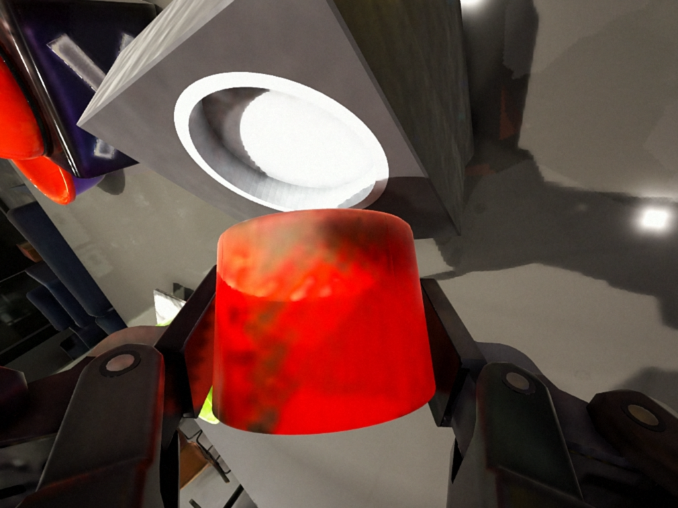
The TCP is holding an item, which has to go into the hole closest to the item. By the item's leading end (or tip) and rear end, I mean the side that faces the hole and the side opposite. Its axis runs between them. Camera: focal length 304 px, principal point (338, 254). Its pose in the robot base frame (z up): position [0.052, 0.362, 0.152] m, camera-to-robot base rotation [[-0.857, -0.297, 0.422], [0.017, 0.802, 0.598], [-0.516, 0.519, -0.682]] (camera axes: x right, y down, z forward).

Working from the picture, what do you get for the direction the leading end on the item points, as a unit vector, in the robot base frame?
[0.43, -0.69, -0.58]
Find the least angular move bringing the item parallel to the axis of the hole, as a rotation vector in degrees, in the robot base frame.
[14, 11, -3]
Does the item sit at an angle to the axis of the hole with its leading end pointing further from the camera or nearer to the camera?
Nearer
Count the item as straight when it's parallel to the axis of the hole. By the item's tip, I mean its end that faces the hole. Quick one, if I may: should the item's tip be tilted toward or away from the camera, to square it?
Away
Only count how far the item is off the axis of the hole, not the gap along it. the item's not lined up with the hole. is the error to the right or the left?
to the right
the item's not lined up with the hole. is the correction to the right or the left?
to the left
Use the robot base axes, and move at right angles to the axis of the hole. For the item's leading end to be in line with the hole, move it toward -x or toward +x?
+x
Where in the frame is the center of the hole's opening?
(284, 166)
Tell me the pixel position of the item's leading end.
(316, 234)
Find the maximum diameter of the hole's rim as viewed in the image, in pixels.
196
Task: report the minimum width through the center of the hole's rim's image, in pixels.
109
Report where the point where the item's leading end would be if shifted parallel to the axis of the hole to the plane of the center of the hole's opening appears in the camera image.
(329, 178)
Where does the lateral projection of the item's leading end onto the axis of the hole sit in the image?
(268, 222)
